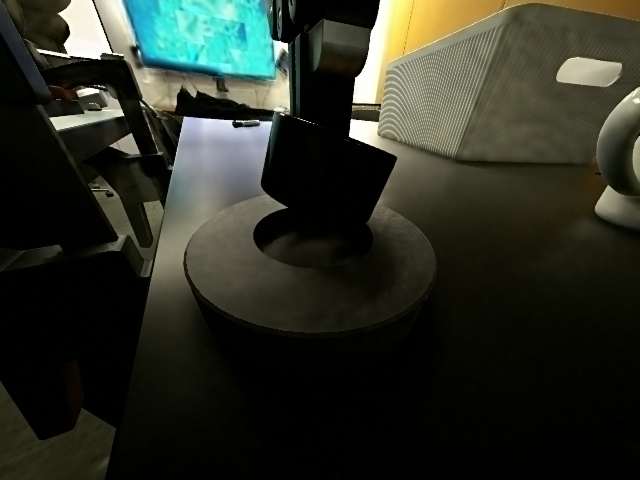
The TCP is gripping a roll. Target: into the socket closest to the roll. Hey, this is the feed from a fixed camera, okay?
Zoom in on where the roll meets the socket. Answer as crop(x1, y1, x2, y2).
crop(160, 60, 410, 310)
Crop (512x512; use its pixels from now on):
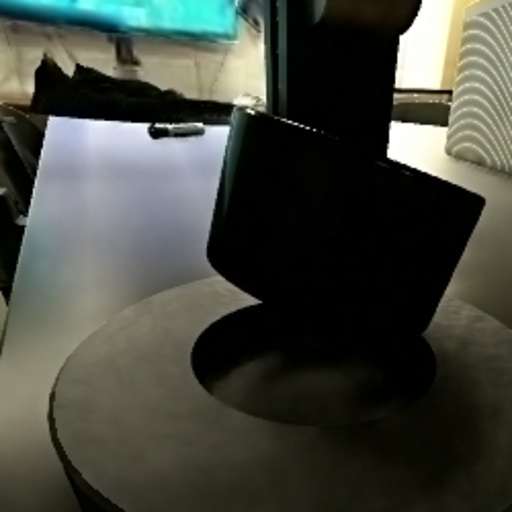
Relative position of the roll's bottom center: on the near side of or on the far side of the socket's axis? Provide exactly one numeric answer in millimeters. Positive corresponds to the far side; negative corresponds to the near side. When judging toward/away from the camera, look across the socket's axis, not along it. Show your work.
Bottom at (321, 284), socket at (315, 346)
Gap along the axis ≈ 9.3 mm
Pushed straight in, it lands at (319, 324)
Its miss has a component of 22.4 px to the far side
Scale that way ≈ 2.27 px/mm
Offset = 22.4 / 2.27 = 9.9 mm
Answer: 9.9
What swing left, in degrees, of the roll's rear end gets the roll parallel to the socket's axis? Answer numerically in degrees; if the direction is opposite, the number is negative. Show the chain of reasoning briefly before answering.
Bottom at (321, 284)
20 mm back along its center line: (353, 185)
If it were straight, that would be at (325, 180)
The difference has a component of 28.7 px right
At about 5.39 px/mm, that's 28.7 / 5.39 = 5.3 mm
Its rear end leans asin(5.3 / 20) = 15° that way, so its bottom points left
Answer: 15
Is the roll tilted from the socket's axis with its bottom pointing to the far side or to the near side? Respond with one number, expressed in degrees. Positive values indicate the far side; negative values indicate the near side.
-6
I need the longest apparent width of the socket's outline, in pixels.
246
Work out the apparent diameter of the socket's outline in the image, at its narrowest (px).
127
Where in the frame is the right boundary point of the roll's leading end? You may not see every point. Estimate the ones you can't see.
(424, 317)
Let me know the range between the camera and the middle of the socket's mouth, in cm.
8.2 cm
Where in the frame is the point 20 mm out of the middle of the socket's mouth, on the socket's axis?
(318, 247)
